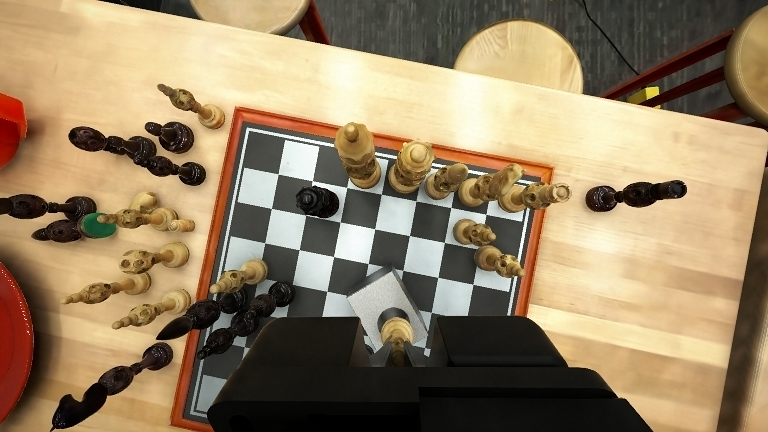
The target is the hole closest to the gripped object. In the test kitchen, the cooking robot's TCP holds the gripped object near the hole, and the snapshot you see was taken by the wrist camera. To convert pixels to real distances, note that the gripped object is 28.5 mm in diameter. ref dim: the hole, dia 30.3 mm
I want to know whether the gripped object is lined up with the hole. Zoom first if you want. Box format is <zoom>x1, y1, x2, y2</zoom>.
<zoom>310, 252, 490, 432</zoom>
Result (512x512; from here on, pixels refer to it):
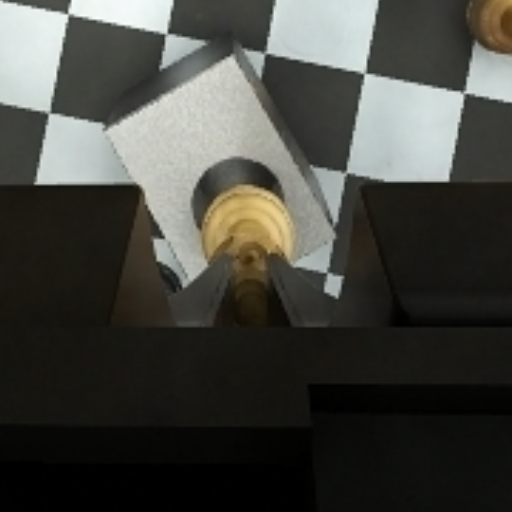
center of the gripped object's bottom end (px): [247, 235]
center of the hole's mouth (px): [238, 205]
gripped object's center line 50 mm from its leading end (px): [249, 288]
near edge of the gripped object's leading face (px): [243, 184]
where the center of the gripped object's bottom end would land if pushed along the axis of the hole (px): [245, 217]

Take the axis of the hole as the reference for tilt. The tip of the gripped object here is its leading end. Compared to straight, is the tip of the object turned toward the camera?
No

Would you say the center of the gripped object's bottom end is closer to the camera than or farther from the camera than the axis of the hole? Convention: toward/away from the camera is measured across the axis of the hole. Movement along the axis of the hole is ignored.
farther

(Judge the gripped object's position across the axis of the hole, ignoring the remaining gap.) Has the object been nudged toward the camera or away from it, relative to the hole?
Away from it

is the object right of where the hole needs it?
yes

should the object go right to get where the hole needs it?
no
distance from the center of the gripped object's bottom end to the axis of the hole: 5 mm
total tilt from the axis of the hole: 13°
